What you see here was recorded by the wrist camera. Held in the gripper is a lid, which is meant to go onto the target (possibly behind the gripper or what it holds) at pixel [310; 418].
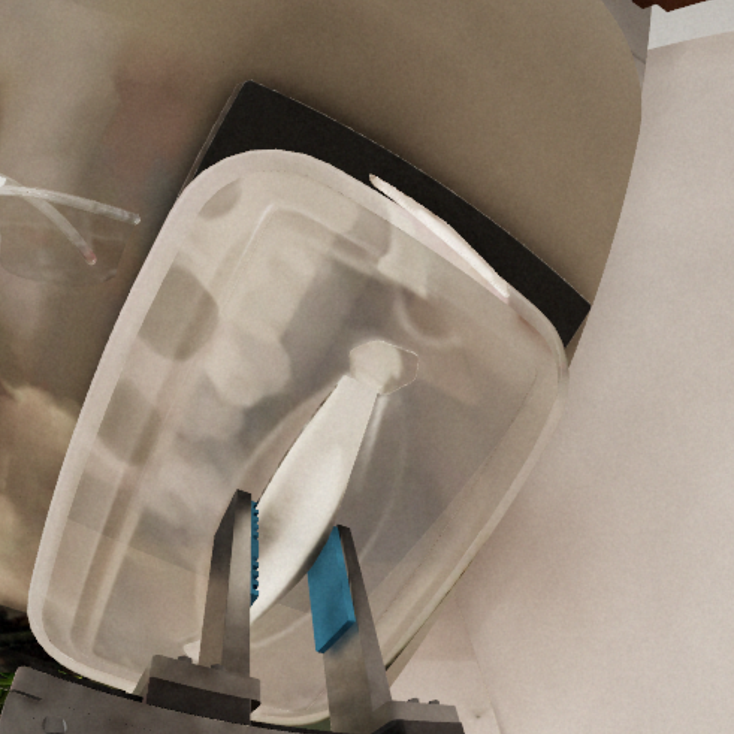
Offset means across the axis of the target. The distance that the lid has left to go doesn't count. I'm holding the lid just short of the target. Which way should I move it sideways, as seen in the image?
Right.

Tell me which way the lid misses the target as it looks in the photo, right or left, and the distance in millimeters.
Left, 12.0 millimeters

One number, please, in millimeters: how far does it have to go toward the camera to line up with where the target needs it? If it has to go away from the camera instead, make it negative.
+13.7 mm

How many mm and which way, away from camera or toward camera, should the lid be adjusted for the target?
13.7 mm toward the camera.

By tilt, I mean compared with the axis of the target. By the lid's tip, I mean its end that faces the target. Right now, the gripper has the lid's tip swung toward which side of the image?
Left

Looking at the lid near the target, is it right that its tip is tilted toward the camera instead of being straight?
No
